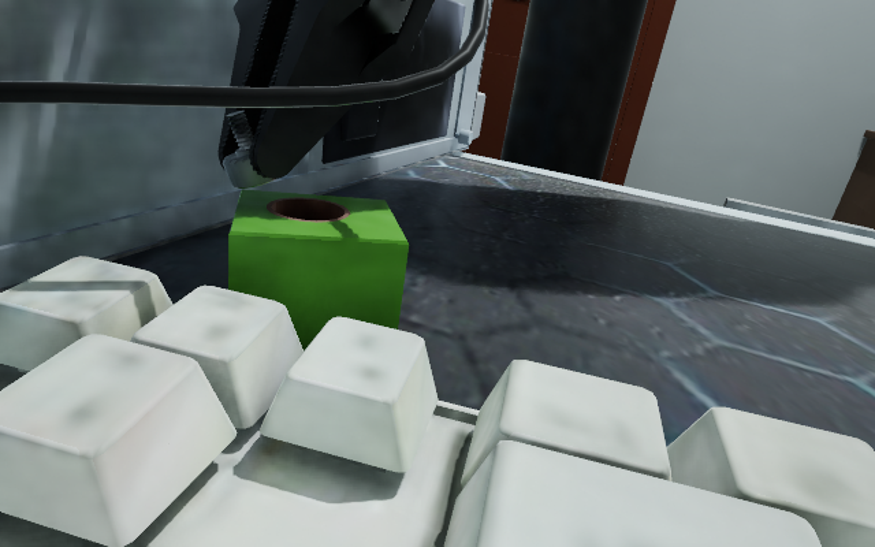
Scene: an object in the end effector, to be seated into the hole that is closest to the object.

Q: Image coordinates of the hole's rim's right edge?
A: (345, 211)

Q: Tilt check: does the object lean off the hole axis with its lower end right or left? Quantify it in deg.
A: Right, 22°

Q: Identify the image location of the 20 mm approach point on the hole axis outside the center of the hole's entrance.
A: (314, 107)

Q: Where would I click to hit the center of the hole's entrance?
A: (308, 209)

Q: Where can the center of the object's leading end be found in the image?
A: (260, 178)

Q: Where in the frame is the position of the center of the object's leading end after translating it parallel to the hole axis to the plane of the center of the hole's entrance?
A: (260, 204)

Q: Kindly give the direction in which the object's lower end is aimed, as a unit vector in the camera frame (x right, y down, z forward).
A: [0.22, 0.85, 0.47]

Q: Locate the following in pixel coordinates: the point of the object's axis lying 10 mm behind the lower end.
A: (241, 128)
